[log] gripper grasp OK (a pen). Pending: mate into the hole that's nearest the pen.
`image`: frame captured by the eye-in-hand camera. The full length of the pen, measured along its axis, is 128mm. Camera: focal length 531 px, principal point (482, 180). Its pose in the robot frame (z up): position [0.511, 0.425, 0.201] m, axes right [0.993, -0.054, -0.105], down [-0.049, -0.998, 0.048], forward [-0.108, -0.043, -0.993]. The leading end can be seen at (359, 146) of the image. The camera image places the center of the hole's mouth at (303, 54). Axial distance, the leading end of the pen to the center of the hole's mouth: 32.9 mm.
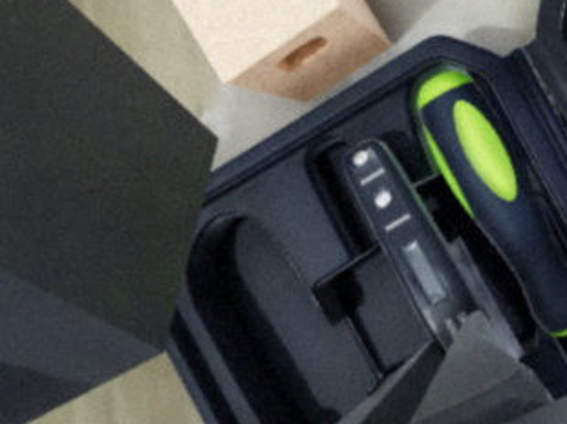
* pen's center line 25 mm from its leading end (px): (397, 214)
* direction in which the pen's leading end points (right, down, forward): [-0.50, -0.85, 0.16]
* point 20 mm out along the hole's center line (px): (337, 109)
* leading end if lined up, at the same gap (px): (358, 144)
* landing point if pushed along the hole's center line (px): (306, 58)
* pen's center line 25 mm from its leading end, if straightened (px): (400, 213)
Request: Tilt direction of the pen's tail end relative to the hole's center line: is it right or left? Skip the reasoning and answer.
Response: left
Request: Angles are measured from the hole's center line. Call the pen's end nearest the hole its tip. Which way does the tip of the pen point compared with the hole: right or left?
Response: Right
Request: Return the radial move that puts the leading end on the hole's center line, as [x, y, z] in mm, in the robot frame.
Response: [0.9, 0.5, 3.5]
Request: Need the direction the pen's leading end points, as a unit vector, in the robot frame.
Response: [-0.47, 0.87, -0.14]
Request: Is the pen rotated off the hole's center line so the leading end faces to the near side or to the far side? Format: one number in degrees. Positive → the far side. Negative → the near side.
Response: 8
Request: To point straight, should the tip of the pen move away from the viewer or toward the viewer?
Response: toward
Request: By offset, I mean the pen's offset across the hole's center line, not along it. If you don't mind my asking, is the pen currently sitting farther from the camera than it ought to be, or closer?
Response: farther
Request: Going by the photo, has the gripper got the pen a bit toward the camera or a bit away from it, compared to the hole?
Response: A bit away from the camera, 3.7 mm.
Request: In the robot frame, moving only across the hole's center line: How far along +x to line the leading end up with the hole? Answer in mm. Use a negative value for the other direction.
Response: 0.9
